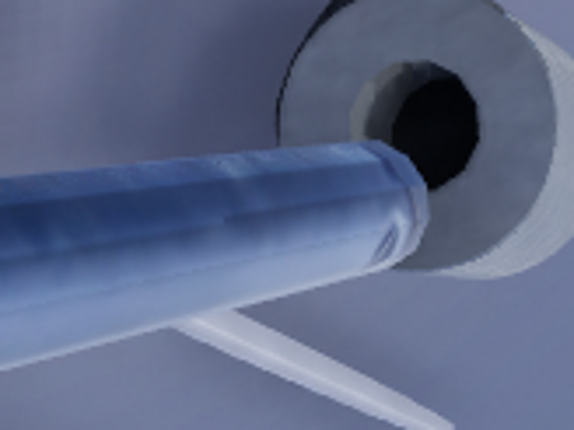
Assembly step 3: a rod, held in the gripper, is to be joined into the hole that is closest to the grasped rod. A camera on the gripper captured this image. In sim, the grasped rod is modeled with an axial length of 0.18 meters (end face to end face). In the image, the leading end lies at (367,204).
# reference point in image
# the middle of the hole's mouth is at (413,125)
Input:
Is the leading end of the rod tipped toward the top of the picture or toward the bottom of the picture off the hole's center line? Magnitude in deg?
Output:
Up, 7°
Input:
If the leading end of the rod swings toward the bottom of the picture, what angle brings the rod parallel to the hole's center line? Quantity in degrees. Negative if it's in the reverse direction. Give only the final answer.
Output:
7
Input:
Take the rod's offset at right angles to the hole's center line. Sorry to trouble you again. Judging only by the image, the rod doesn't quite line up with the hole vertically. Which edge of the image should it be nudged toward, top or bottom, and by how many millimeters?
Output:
Top, 10 mm
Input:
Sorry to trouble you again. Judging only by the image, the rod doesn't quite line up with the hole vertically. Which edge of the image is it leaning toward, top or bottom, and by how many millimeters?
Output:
Bottom, 10 mm
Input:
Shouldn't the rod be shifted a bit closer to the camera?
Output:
No
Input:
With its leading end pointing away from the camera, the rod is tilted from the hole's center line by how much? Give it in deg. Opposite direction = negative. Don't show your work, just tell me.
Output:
-1
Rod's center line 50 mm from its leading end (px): (184,237)
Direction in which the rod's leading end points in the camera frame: [0.45, 0.07, 0.89]
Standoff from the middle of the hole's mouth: 22 mm
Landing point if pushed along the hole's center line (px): (419,215)
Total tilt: 7°
